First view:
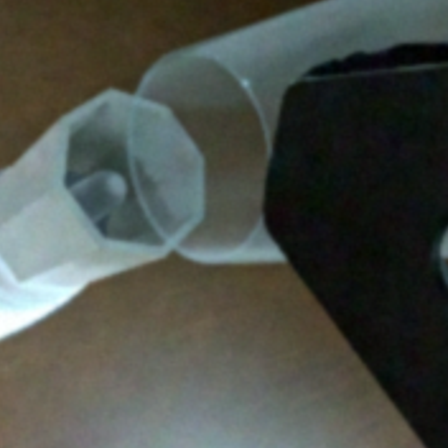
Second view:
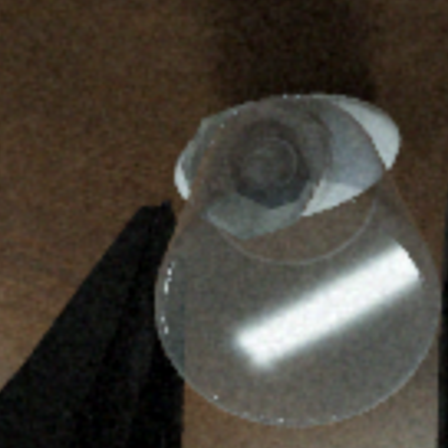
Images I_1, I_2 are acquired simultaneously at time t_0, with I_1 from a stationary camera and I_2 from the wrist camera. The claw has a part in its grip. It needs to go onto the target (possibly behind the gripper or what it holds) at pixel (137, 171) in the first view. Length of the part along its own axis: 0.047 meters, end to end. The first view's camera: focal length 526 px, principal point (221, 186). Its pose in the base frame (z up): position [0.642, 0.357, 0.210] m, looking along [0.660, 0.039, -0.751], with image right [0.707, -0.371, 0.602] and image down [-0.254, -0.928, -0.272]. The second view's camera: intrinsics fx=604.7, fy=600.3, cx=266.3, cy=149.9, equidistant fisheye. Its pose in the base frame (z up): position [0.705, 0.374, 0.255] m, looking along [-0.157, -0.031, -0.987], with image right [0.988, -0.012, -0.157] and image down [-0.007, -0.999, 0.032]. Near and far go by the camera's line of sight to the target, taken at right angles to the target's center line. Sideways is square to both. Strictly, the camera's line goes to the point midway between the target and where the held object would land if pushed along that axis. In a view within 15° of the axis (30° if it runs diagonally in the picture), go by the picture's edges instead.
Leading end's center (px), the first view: (210, 155)
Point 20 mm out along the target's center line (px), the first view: (218, 121)
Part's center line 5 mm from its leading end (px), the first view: (236, 150)
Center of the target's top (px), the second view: (248, 171)
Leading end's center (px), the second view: (291, 183)
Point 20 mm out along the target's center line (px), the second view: (223, 179)
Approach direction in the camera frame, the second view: [0.16, -0.03, 0.99]
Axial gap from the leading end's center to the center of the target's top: 6.5 mm
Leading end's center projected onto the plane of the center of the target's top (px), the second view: (295, 180)
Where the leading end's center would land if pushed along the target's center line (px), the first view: (186, 168)

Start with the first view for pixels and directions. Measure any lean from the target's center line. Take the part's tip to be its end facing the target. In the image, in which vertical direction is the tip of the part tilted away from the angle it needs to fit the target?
Up

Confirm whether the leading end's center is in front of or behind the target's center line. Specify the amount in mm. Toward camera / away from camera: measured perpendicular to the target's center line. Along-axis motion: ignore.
8.3 mm behind

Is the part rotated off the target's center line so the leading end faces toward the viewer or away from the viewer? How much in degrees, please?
4.9° toward

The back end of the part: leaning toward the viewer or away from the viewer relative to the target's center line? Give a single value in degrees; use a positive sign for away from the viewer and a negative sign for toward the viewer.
+4.9

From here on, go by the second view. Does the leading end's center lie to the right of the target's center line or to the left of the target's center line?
Right

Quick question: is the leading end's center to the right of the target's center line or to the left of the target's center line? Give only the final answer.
Right

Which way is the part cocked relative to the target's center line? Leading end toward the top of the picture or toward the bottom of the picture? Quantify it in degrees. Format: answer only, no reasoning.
12.7° up

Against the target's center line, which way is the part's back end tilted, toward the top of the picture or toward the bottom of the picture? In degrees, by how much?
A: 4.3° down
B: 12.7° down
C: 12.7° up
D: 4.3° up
B
